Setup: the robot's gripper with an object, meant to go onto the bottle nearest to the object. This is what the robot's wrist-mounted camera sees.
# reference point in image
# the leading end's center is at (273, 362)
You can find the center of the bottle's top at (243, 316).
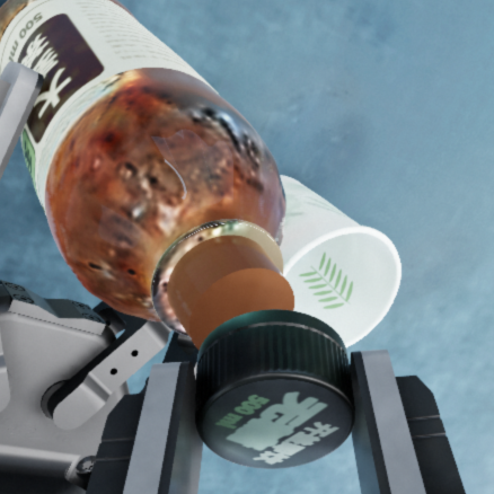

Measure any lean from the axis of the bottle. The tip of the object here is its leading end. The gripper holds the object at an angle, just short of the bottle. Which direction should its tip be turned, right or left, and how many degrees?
Left, 23 degrees
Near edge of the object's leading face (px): (243, 312)
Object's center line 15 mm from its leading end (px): (274, 422)
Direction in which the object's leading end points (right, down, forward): [-0.09, -0.66, 0.75]
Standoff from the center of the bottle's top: 1.6 cm
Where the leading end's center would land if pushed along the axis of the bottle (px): (244, 317)
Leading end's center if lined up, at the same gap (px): (272, 361)
